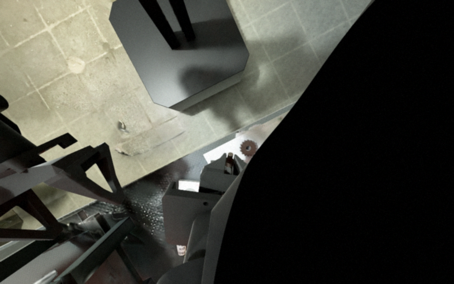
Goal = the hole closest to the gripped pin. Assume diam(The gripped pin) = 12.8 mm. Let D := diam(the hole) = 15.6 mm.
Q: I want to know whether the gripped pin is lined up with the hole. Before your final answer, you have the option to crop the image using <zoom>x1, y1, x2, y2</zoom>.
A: <zoom>190, 110, 290, 210</zoom>
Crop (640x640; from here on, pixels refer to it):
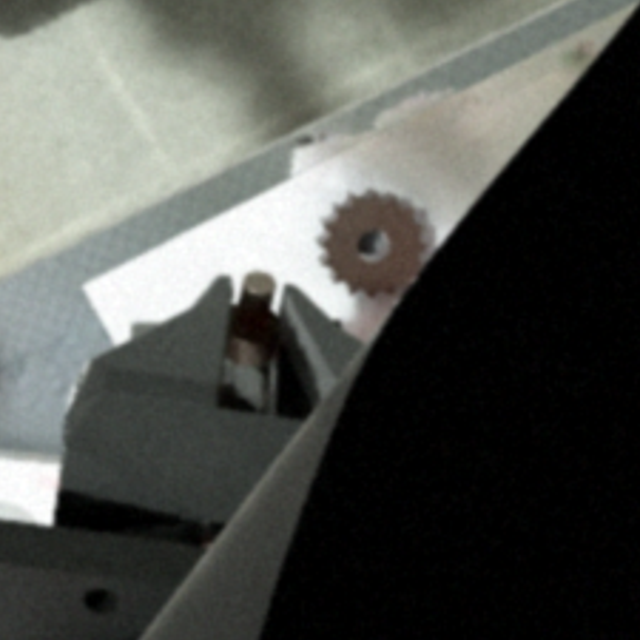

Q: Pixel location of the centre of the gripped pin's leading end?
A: [246, 345]

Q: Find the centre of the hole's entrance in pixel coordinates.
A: [236, 388]

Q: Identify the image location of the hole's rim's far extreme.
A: [241, 364]

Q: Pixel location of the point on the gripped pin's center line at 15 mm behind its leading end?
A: [256, 297]

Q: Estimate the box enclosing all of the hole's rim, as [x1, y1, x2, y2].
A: [203, 364, 268, 415]

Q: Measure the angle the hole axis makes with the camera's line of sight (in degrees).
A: 41.0°

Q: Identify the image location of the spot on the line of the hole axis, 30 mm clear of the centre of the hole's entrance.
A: [253, 298]

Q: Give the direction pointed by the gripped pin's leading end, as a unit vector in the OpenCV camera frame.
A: [-0.13, 0.78, 0.62]

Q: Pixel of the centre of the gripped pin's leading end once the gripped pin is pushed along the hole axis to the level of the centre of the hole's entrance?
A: [236, 399]

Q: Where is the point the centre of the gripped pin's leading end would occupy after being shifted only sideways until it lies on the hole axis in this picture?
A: [246, 334]

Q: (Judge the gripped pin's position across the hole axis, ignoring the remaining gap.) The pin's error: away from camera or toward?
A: Toward the camera.

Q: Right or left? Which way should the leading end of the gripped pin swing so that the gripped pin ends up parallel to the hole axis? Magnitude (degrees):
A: Right, 0.7°

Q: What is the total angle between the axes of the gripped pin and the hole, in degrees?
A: 0.9°
